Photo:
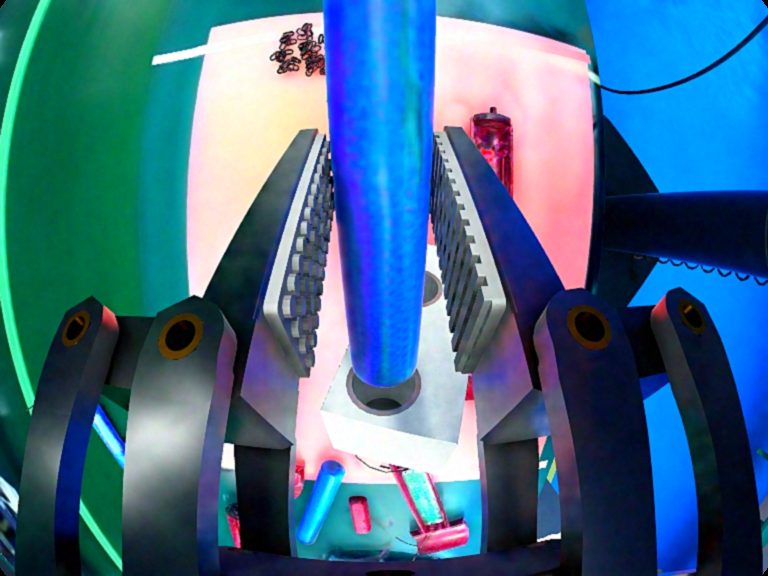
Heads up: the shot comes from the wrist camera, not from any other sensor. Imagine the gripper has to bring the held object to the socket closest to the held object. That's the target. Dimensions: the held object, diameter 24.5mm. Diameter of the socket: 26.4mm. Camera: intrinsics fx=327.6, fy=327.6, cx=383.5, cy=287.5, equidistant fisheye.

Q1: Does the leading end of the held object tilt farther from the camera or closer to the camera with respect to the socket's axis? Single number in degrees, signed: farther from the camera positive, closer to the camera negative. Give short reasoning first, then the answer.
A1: Leading end at (384, 364)
50 mm back along its center line: (382, 250)
If it were straight, that would be at (386, 260)
The difference has a component of 11.4 px farther from the camera
At about 2.2 px/mm, that's 11.4 / 2.2 = 5.2 mm
Its tail end leans asin(5.2 / 50) = 6° that way, so its leading end points closer to the camera
=> -6
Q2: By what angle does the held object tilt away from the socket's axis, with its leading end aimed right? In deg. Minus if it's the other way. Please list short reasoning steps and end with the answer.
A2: Leading end at (384, 364)
50 mm back along its center line: (382, 250)
If it were straight, that would be at (386, 260)
The difference has a component of 3.6 px left
At about 3.62 px/mm, that's 3.6 / 3.62 = 1.0 mm
Its tail end leans asin(1.0 / 50) = 1° that way, so its leading end points right
=> 1
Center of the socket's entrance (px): (383, 382)
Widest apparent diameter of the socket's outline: 64 px
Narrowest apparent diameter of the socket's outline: 54 px
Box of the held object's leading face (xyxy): [353, 341, 415, 389]
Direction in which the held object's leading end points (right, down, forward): [0.01, 0.80, 0.61]
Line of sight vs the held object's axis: 39°
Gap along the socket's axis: 13.8 mm
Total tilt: 6°
